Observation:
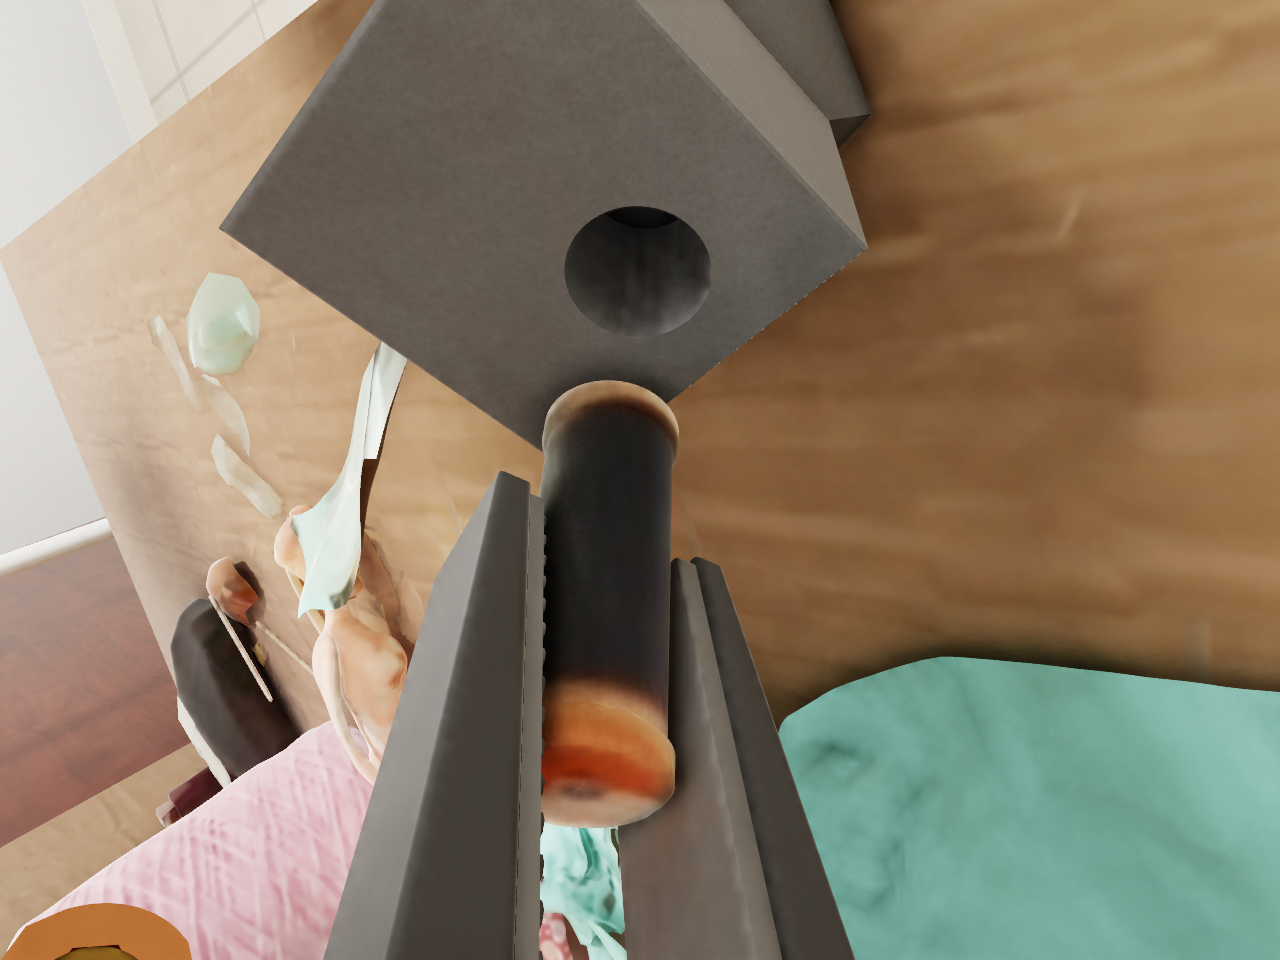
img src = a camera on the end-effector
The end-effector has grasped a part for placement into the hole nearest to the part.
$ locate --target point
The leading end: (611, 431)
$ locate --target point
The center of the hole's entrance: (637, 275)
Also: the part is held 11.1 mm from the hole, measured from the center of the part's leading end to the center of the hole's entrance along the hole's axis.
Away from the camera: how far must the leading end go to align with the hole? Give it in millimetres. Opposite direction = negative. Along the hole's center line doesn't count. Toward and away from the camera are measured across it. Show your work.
Leading end at (611, 431), hole at (637, 275)
Gap along the axis ≈ 11.1 mm
Pushed straight in, it lands at (615, 387)
Its miss has a component of 113.0 px farther from the camera
Scale that way ≈ 5.36 px/mm
Offset = 113.0 / 5.36 = 21.1 mm
Final answer: -21.1
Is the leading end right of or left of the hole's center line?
Left
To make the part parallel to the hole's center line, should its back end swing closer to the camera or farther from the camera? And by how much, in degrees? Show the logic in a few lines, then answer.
If it were straight, the part would be seen about 41° from end-on
It's seen about 41° from end-on
Its back end leans 41 - 41 = 0°
Final answer: 0°
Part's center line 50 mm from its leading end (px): (585, 718)
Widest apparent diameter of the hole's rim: 147 px
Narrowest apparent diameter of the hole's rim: 130 px
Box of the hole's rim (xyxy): [564, 206, 711, 336]
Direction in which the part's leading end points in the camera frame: [0.04, -0.70, 0.71]
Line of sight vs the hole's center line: 31°
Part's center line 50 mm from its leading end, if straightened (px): (587, 715)
